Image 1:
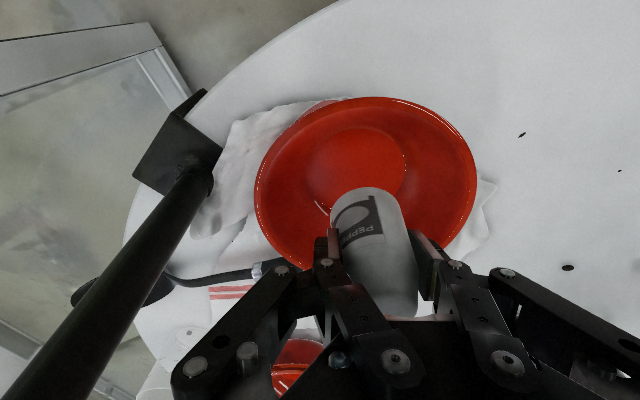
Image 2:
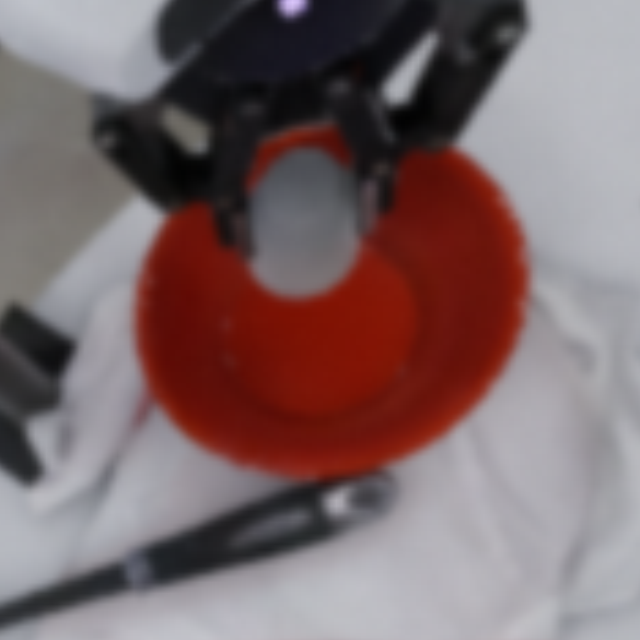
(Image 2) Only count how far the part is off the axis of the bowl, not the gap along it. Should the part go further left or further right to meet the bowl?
right
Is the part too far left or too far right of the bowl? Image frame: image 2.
left
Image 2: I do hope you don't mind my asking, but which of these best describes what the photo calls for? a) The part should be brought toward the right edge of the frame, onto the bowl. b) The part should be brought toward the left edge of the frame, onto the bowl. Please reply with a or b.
a
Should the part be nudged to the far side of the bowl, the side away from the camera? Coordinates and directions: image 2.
No
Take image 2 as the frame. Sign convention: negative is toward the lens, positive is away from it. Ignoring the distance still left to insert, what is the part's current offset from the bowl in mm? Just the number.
15.4
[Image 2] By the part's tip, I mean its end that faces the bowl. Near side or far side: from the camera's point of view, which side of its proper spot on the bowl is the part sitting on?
Far side
